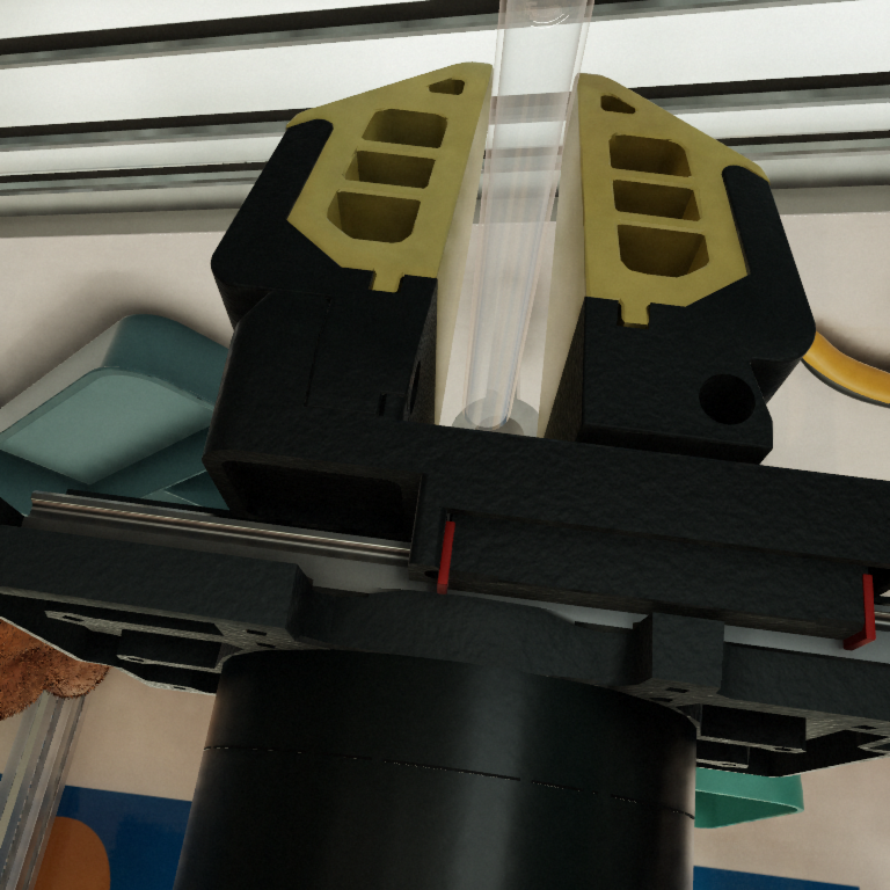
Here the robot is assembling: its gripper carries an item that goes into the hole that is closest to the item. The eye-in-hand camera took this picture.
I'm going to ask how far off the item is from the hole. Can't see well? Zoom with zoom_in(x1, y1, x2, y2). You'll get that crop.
zoom_in(340, 300, 560, 520)
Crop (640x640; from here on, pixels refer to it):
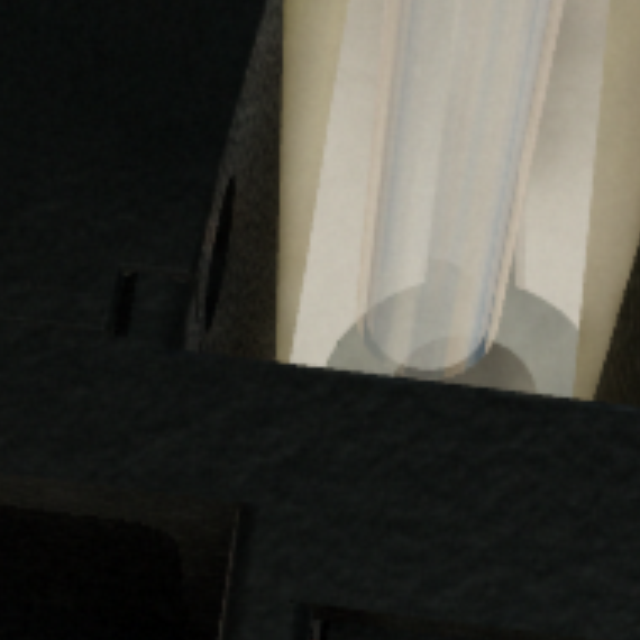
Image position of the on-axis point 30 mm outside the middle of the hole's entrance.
(455, 256)
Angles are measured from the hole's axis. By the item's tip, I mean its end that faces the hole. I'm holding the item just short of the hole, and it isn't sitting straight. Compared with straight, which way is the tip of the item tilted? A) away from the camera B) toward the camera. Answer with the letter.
A
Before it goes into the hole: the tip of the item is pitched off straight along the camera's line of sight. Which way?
Away from the lens
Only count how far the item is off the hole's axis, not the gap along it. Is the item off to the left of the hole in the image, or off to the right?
It's off to the left.
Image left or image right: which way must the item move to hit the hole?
Image right
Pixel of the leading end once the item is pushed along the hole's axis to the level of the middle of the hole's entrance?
(435, 435)
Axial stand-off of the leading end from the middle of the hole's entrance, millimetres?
26 mm
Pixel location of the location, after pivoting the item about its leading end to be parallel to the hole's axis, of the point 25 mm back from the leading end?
(417, 174)
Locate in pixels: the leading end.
(427, 314)
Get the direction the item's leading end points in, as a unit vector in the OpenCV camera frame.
[-0.02, 0.37, 0.93]
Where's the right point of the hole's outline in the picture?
(538, 397)
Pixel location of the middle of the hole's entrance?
(461, 401)
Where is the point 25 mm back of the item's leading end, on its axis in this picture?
(444, 196)
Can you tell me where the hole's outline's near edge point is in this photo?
(466, 470)
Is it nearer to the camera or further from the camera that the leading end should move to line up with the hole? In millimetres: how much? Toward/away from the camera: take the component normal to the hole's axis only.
4 mm further
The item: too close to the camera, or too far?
Too close
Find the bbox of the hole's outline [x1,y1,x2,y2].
[386, 335, 538, 470]
